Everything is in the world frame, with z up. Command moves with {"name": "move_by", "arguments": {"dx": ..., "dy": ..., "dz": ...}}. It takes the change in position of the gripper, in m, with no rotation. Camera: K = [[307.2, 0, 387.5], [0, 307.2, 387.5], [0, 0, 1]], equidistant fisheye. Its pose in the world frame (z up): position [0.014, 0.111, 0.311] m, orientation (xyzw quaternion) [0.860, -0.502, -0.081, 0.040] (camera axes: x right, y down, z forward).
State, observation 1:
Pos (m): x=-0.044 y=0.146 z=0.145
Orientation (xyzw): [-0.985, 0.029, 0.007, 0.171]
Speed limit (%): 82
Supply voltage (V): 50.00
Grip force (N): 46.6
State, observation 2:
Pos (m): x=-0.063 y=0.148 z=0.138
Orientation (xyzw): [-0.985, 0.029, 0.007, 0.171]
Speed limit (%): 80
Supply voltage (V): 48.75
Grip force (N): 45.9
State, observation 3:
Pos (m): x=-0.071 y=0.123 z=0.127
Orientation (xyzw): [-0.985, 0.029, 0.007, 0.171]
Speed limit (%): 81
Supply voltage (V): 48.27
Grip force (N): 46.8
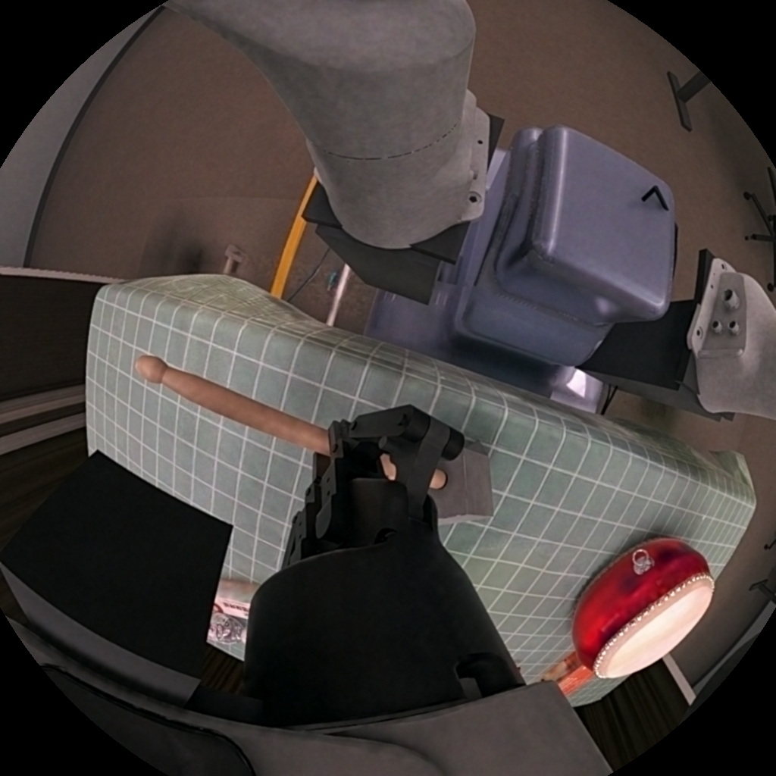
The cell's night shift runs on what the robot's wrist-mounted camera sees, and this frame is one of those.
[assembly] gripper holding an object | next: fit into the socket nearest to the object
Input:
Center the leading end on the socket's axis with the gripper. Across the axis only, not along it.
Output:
{"name": "move_by", "arguments": {"dx": -0.001, "dy": 0.001, "dz": -0.001}}
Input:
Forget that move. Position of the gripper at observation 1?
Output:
x=-0.044 y=0.146 z=0.145
